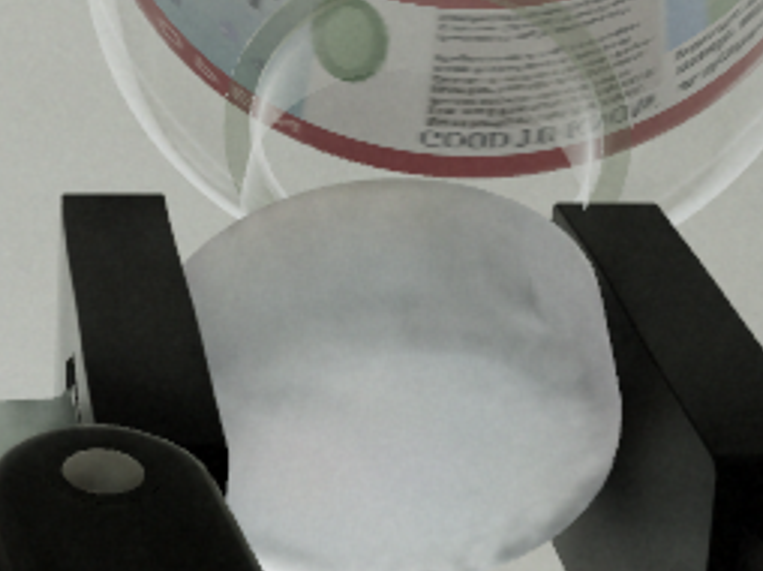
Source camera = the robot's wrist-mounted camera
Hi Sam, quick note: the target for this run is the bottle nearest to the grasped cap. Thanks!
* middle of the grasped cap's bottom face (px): (372, 326)
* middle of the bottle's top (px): (409, 218)
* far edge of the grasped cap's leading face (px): (337, 462)
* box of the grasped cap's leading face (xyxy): [151, 173, 599, 461]
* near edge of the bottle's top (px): (434, 70)
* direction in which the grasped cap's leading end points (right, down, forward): [0.03, -0.71, 0.70]
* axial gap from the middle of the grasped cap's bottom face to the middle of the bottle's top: 8 mm
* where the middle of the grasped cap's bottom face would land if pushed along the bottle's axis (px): (384, 257)
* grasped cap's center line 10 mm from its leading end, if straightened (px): (356, 419)
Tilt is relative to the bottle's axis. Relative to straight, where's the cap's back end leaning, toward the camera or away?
It's leaning away from the camera.
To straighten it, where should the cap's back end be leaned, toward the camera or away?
It should be leaned toward the camera.
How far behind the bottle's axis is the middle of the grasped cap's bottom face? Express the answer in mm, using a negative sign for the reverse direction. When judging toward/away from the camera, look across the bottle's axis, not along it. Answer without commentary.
+3
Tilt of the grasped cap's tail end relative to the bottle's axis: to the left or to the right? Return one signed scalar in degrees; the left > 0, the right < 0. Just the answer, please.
-14
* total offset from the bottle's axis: 4 mm
